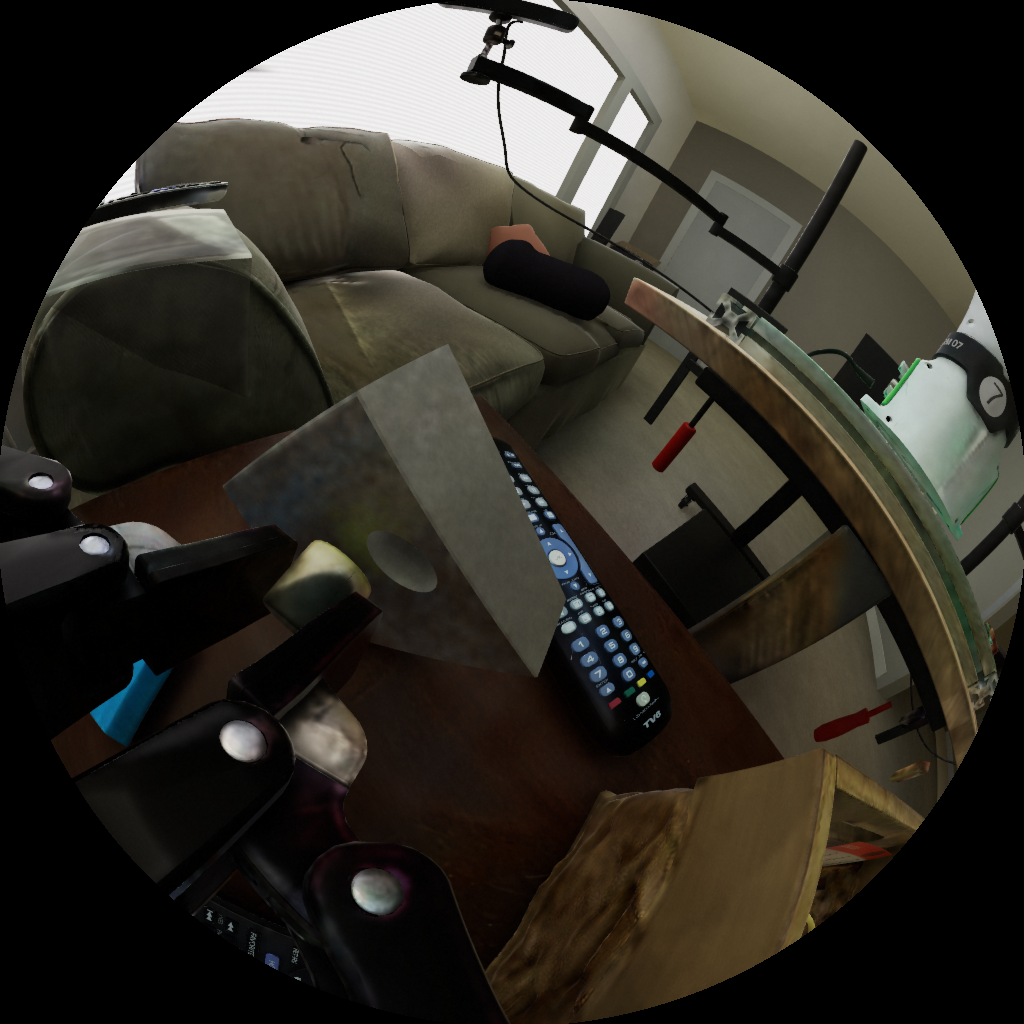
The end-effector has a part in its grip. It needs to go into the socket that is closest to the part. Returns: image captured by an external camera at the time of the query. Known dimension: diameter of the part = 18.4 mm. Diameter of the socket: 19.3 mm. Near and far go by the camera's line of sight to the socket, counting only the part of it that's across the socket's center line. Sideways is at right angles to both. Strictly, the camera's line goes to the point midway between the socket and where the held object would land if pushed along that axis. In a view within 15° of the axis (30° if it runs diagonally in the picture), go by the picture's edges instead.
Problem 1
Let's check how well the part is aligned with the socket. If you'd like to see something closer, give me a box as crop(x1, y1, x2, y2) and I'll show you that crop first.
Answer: crop(240, 450, 450, 660)
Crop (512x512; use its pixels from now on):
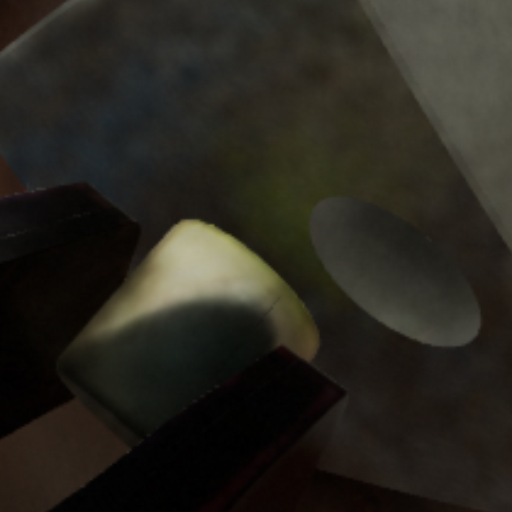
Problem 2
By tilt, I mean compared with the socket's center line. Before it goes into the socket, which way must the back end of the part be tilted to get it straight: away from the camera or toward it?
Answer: The back end must be tilted 4° toward the camera.
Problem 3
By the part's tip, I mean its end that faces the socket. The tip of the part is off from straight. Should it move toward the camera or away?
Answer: away
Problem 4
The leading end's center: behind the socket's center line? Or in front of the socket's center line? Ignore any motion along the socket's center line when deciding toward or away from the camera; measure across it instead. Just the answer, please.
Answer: behind
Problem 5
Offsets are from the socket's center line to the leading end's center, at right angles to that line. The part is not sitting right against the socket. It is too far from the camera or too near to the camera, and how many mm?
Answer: Too far from the camera, by 8.3 mm.
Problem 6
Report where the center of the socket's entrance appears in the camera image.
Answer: [391, 276]
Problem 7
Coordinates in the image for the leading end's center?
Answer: [250, 283]
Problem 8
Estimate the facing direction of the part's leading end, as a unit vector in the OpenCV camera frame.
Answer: [0.39, -0.64, 0.66]
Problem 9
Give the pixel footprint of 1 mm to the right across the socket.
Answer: 10.7
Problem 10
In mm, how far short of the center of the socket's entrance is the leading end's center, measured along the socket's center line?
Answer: 6.6 mm
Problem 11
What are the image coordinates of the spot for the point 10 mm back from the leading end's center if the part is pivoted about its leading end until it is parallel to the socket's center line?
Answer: [187, 357]
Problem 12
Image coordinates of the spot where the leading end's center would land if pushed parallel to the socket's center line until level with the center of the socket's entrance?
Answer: [290, 238]
